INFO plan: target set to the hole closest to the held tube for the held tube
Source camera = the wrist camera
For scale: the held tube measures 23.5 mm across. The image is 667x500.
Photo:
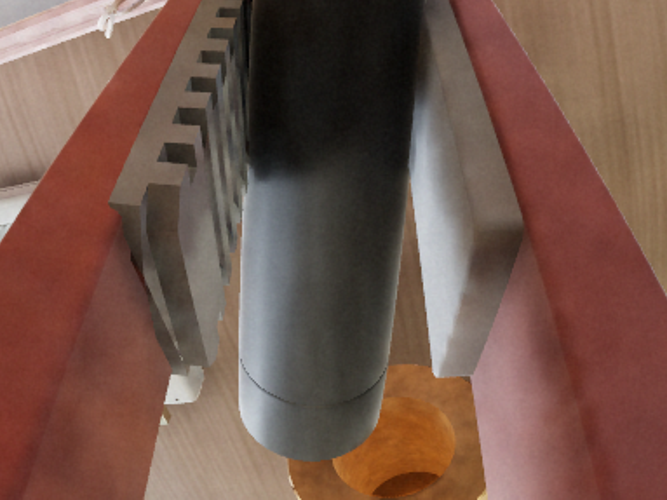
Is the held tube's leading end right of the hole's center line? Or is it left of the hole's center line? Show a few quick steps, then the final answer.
Leading end at (309, 405), hole at (392, 445)
Gap along the axis ≈ 22.5 mm
Pushed straight in, it lands at (335, 461)
Its miss has a component of 59.3 px left
Scale that way ≈ 5.15 px/mm
Offset = 59.3 / 5.15 = 11.5 mm
So: Left
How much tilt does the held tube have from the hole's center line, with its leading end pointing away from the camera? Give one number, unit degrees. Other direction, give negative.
5
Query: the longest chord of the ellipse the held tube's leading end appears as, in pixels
140 px
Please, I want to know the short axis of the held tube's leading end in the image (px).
109 px
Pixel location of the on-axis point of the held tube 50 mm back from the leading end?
(326, 179)
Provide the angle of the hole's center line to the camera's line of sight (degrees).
29°
